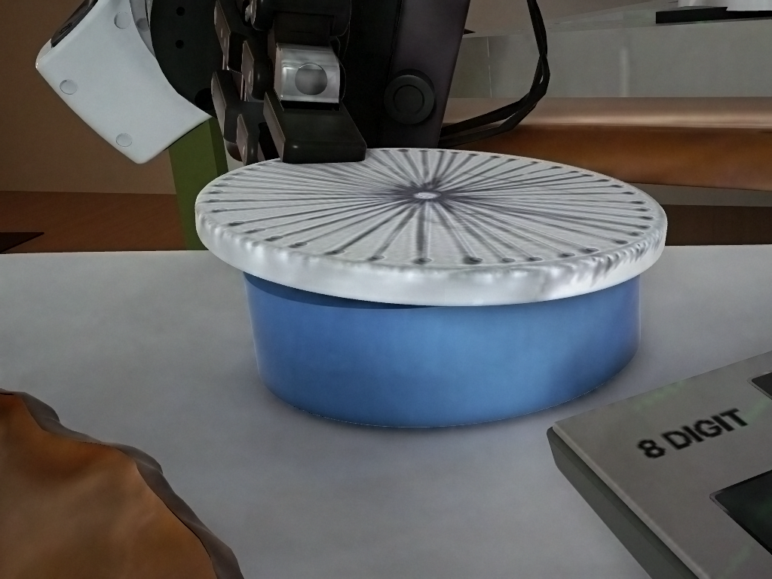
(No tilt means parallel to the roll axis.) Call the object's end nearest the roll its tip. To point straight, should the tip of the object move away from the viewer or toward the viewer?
toward
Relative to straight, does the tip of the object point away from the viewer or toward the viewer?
away
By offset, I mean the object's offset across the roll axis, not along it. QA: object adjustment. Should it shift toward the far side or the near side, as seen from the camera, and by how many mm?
Far side, 16.1 mm
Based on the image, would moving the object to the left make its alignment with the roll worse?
Yes
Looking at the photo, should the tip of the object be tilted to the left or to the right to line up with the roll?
To the right.
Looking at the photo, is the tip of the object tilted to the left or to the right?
To the left.
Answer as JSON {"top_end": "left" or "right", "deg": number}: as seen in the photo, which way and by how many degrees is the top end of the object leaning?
{"top_end": "right", "deg": 7}
